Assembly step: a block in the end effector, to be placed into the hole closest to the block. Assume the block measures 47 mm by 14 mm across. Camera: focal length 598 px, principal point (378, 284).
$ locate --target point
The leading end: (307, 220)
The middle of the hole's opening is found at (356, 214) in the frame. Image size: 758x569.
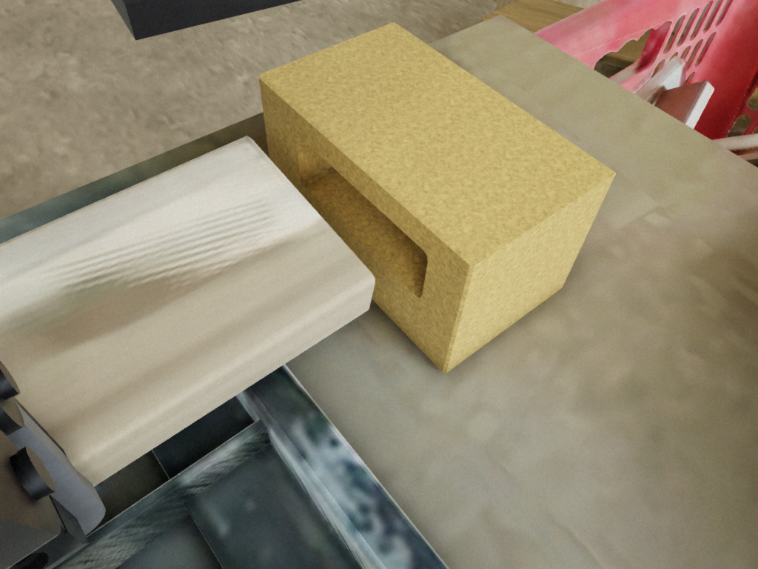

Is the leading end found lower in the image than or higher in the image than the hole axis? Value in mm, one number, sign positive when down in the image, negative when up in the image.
-4
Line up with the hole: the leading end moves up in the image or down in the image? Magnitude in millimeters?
Down, 4 mm
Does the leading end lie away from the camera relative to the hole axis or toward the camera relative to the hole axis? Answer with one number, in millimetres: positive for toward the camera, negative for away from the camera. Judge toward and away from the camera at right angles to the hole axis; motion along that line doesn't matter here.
5
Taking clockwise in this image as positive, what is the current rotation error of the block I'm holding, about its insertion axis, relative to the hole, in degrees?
+7.4°
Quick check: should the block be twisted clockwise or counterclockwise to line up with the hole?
counterclockwise
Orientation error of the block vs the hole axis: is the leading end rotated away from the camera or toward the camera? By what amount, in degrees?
Away, 0.6°
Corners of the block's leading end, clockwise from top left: (247, 132), (377, 277), (369, 312), (250, 174)
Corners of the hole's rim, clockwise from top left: (296, 133), (428, 255), (421, 300), (300, 182)
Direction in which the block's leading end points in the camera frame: [0.77, -0.48, 0.42]
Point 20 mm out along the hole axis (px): (286, 252)
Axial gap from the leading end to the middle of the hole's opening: 14 mm
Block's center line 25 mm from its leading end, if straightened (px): (206, 273)
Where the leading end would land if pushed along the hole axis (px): (356, 195)
